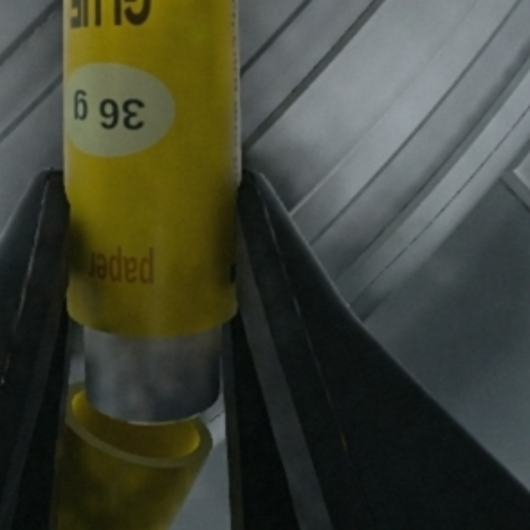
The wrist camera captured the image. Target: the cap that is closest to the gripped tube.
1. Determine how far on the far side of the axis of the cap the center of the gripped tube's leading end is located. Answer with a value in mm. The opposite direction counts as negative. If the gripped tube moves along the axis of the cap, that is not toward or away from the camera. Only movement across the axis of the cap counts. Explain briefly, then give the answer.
Leading end at [152, 397], cap at [136, 420]
Gap along the axis ≈ 7.9 mm
Pushed straight in, it lands at [134, 437]
Its miss has a component of 16.2 px nearer to the camera
Scale that way ≈ 3.01 px/mm
Offset = 16.2 / 3.01 = 5.4 mm
So: -5.4
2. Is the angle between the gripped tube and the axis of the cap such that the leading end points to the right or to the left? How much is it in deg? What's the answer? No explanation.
right, 19°
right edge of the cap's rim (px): [199, 442]
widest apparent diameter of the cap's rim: 133 px
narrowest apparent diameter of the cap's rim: 61 px
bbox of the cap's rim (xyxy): [71, 386, 199, 458]
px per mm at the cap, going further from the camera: 2.9
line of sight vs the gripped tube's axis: 63°
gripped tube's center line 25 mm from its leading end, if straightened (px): [211, 253]
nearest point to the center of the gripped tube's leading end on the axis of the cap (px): [153, 382]
